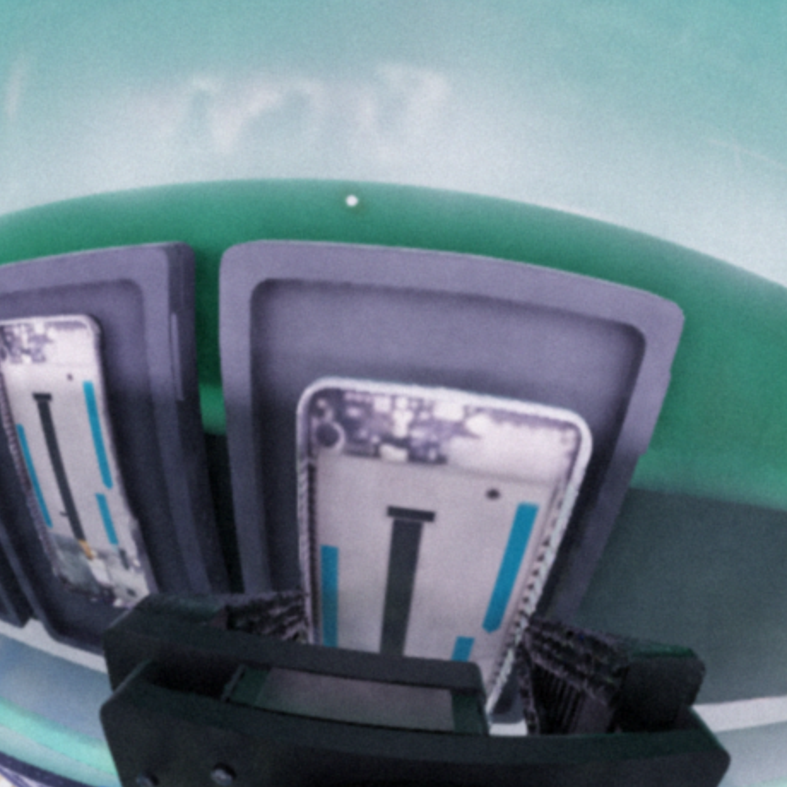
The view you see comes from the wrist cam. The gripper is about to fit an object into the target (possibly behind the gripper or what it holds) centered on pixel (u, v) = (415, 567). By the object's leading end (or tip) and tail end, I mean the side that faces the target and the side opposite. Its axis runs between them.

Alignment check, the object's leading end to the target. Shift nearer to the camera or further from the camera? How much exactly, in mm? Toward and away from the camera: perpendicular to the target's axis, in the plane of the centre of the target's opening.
further, 12.5 mm
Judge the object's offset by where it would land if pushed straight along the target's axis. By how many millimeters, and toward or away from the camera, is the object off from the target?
12.5 mm toward the camera.
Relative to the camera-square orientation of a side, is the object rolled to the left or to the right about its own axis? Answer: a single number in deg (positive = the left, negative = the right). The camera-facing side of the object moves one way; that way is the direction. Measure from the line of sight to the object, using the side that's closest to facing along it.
-3
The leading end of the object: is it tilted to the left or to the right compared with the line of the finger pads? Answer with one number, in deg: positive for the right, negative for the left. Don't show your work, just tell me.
1
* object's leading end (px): (415, 614)
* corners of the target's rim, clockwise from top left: (246, 274), (652, 328), (509, 715), (282, 692)
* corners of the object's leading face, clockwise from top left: (305, 368), (593, 409), (474, 735), (317, 716)
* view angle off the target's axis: 41°
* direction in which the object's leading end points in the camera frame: [0.04, -0.53, 0.85]
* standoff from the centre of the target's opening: 39.2 mm
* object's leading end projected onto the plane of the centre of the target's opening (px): (419, 545)
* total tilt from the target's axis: 1°
